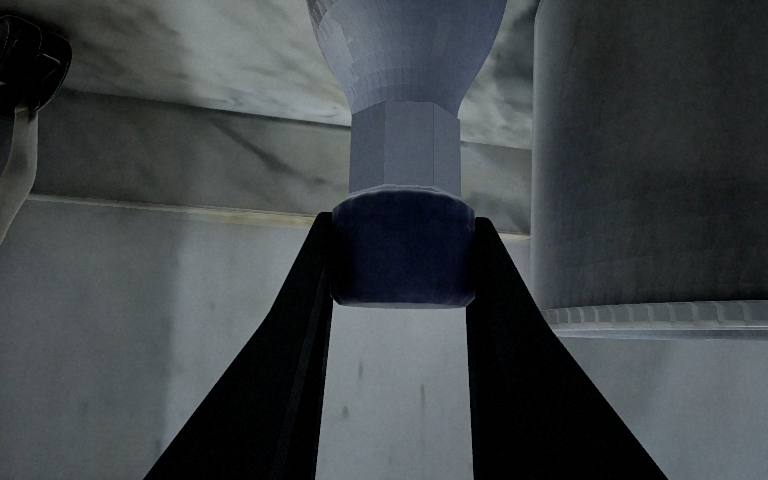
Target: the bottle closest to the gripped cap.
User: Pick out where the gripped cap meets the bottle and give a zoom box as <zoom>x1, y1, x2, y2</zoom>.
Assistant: <zoom>310, 150, 510, 350</zoom>
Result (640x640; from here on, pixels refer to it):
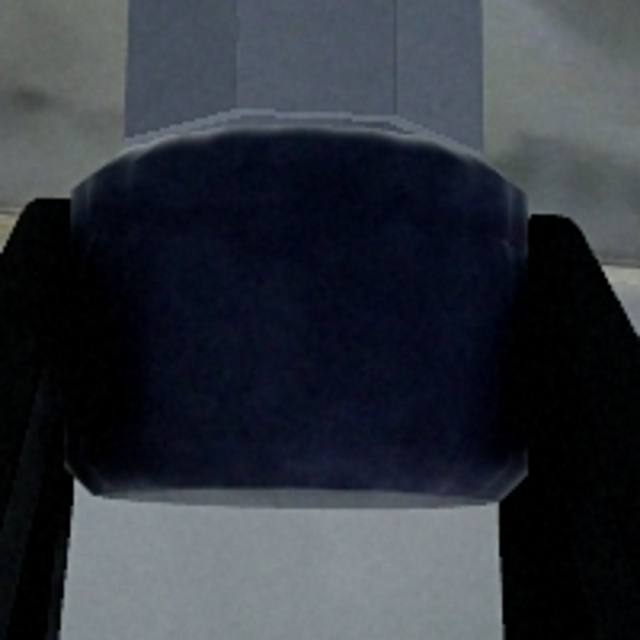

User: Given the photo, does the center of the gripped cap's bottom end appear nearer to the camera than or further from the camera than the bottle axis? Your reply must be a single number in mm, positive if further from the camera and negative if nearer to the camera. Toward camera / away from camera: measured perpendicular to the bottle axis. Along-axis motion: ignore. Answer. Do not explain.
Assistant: -4.3

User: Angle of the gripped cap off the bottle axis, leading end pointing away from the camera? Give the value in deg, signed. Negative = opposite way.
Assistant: -1

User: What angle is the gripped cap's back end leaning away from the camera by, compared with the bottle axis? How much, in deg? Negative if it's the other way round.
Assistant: 1

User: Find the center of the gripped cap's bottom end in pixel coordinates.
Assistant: [298, 182]

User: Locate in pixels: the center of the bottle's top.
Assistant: [297, 168]

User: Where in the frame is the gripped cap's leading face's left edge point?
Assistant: [80, 180]

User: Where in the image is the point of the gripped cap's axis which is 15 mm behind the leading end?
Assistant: [295, 378]

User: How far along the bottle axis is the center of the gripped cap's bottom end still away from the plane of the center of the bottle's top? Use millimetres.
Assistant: 2.5 mm

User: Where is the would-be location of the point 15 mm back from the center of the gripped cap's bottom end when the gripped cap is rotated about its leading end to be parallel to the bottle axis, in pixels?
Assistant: [294, 377]

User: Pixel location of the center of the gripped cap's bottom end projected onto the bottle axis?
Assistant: [296, 198]

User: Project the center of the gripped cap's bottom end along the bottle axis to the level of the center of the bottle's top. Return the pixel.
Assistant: [298, 151]
